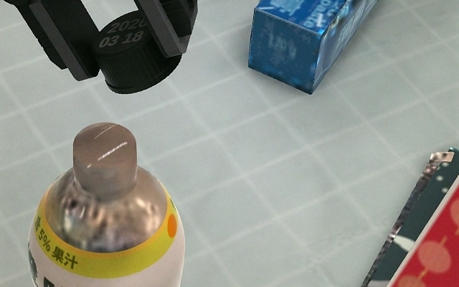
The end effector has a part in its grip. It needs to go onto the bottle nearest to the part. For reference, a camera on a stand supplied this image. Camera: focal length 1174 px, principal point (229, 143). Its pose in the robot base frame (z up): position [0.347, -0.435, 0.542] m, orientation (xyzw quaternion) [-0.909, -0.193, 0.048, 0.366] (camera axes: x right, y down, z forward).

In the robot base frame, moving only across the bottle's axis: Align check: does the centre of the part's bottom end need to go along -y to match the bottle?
Yes

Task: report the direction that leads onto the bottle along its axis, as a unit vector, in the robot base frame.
[0.00, 0.00, -1.00]

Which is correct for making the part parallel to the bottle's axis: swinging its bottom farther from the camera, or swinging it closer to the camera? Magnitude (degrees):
11° farther

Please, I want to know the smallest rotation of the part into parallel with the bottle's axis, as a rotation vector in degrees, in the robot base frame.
[-2, 27, 0]

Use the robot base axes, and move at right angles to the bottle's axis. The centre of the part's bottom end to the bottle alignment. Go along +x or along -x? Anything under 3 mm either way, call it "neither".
-x

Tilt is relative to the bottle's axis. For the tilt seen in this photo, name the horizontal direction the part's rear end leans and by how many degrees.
Left, 25°

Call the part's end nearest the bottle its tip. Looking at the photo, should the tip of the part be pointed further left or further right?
It should be pointed further left.
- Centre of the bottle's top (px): (104, 144)
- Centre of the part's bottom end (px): (144, 67)
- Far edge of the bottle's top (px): (104, 122)
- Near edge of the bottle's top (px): (104, 168)
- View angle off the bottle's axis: 43°
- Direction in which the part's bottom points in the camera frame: [0.39, 0.73, 0.56]
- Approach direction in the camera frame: [-0.05, 0.68, 0.73]
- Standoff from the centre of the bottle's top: 41.4 mm
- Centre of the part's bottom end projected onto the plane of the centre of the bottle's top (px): (144, 144)
